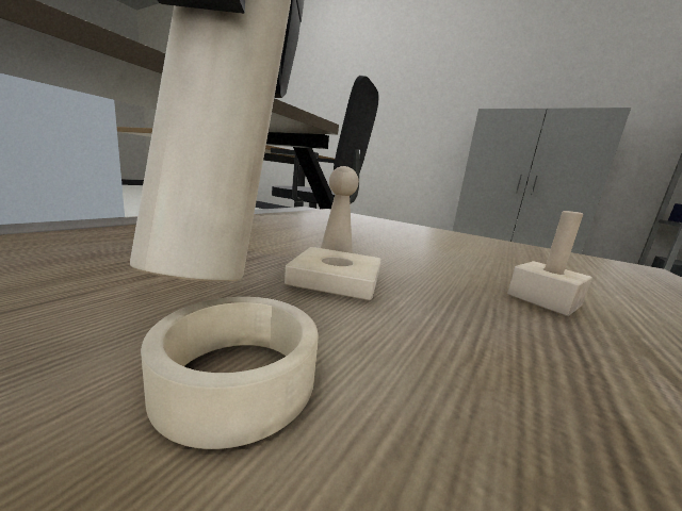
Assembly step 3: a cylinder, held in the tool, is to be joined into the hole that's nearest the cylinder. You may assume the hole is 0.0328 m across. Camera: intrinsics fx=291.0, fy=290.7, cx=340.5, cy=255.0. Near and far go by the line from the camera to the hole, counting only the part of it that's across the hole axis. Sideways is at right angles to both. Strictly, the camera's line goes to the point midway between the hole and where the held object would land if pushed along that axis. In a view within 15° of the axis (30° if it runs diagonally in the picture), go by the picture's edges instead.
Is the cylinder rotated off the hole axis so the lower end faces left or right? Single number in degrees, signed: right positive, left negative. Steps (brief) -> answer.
Lower end at [190, 272]
50 mm back along its center line: [219, 104]
If it were straight, that would be at [184, 82]
The difference has a component of 34.5 px right
At about 4.17 px/mm, that's 34.5 / 4.17 = 8.3 mm
Its back end leans asin(8.3 / 50) = 10° that way, so its lower end points left
Final answer: -10

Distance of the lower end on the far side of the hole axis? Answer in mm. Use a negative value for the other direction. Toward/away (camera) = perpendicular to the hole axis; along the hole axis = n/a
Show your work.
Lower end at [190, 272], hole at [238, 329]
Gap along the axis ≈ 8.5 mm
Pushed straight in, it lands at [191, 299]
Its miss has a component of 33.8 px farther from the camera
Scale that way ≈ 1.65 px/mm
Offset = 33.8 / 1.65 = 20.5 mm
Final answer: +20.5

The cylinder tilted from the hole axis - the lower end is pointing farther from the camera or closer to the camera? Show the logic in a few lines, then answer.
If it were straight, the cylinder would be seen about 70° from end-on
It's seen about 82° from end-on
Its back end leans 82 - 70 = 12° farther from the camera, so its lower end points closer to the camera
Final answer: Closer
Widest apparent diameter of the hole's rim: 139 px
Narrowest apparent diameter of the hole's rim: 69 px
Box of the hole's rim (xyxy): [163, 301, 301, 371]
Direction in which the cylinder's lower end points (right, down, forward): [-0.17, 0.99, 0.01]
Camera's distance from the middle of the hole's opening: 8.1 cm
